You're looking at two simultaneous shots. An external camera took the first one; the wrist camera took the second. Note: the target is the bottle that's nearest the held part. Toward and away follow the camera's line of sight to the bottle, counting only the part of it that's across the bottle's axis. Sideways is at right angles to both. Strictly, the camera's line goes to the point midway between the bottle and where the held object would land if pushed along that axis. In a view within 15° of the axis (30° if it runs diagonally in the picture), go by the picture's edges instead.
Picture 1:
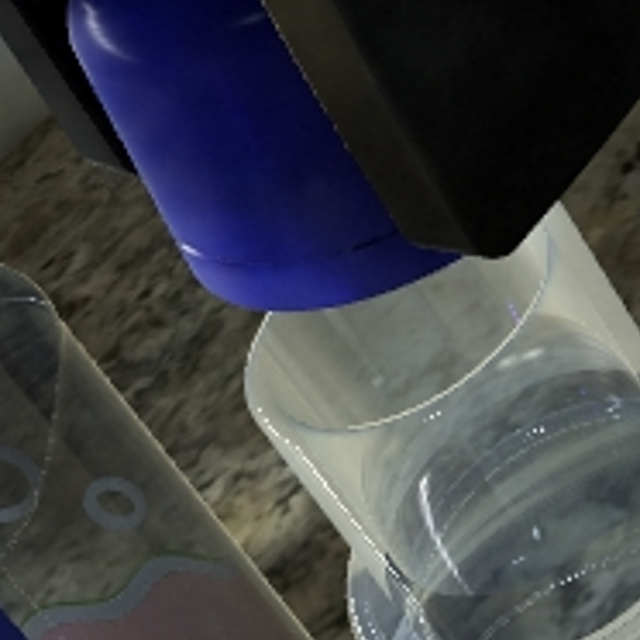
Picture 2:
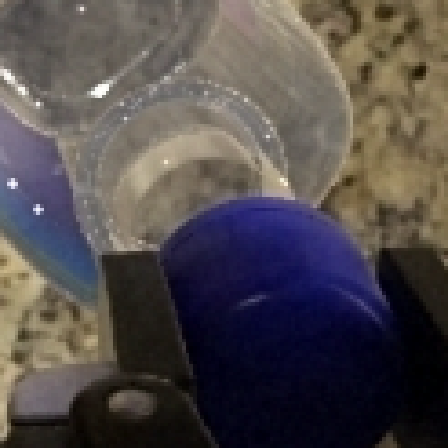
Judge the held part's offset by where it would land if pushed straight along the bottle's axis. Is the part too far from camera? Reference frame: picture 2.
Yes
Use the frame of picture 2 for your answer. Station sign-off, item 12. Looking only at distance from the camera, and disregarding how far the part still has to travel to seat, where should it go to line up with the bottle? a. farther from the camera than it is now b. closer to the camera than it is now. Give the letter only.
b
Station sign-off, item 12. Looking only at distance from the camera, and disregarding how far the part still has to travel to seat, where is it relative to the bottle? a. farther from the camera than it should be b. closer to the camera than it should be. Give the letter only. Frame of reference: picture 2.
a
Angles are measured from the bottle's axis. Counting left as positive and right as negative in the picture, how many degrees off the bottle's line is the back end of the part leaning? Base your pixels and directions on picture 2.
5°
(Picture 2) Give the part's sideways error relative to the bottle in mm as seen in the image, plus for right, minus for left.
+0.9 mm
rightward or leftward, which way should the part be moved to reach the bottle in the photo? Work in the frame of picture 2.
leftward
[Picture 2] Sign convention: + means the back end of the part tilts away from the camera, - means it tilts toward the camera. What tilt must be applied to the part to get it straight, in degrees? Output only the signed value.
-3
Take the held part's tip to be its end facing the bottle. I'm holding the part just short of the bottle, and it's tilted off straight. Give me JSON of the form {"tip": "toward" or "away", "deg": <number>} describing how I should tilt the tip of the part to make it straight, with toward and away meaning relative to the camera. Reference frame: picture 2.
{"tip": "away", "deg": 3}
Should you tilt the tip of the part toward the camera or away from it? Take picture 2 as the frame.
away
